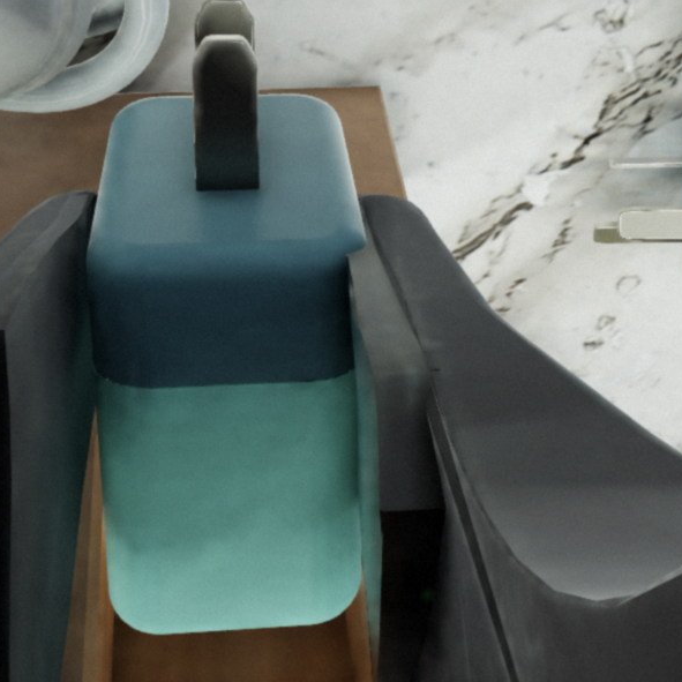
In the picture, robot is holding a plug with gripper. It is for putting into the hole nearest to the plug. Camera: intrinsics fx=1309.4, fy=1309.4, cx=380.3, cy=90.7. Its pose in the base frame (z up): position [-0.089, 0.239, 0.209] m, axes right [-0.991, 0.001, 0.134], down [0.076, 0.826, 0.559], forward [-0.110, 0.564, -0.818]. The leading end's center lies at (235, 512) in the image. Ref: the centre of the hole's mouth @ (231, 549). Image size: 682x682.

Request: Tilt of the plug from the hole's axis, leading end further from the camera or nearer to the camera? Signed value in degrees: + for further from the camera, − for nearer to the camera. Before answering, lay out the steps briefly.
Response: Leading end at (235, 512)
50 mm back along its center line: (226, 123)
If it were straight, that would be at (231, 177)
The difference has a component of 62.5 px further from the camera
At about 5.94 px/mm, that's 62.5 / 5.94 = 10.5 mm
Its tail end leans asin(10.5 / 50) = 12° that way, so its leading end points nearer to the camera
=> -12
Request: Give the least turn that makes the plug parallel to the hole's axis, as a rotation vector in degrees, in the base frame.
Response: [-12, 1, 0]
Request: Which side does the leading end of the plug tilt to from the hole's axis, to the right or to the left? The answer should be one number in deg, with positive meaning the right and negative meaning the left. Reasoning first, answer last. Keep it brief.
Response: Leading end at (235, 512)
50 mm back along its center line: (226, 123)
If it were straight, that would be at (231, 177)
The difference has a component of 4.6 px to the left
At about 10.02 px/mm, that's 4.6 / 10.02 = 0.5 mm
Its tail end leans asin(0.5 / 50) = 1° that way, so its leading end points to the right
=> 1
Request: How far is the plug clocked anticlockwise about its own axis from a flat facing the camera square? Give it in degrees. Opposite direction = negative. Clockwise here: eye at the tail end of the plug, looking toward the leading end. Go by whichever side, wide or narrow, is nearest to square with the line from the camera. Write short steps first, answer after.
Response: Across its leading end, its midline runs from (126, 518) to (341, 505)
Square to the camera, that would run from (126, 518) to (341, 505)
So it's rolled about 0°
=> 0
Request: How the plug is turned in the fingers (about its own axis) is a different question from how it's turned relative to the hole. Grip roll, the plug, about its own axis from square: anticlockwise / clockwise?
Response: Anticlockwise
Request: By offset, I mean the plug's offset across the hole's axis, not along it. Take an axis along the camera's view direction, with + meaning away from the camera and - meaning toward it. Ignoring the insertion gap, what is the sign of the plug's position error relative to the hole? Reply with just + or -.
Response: -
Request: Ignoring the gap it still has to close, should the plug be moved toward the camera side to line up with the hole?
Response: No
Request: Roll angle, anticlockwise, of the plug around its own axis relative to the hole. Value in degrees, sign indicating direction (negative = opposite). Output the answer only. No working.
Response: -2
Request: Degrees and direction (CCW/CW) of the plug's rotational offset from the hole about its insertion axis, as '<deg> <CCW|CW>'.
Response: 2 CW
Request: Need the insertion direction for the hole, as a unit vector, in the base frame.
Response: [0.06, 1.00, 0.00]
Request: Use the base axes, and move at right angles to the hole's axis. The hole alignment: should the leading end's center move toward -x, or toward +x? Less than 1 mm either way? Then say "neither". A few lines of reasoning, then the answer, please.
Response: Move to the right ≈ -0.6 mm, along [-1.00, 0.06, 0.03]
Move further from the camera ≈ 3.9 mm, along [-0.03, 0.00, -1.00]
x: -0.6 × -1.0 + 3.9 × -0.03 = 0.5 mm
=> neither
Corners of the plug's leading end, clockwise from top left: (136, 415), (328, 406), (357, 632), (114, 649)
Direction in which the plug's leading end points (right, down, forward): [-0.02, 0.93, 0.37]
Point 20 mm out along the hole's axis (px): (229, 441)
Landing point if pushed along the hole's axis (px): (235, 575)
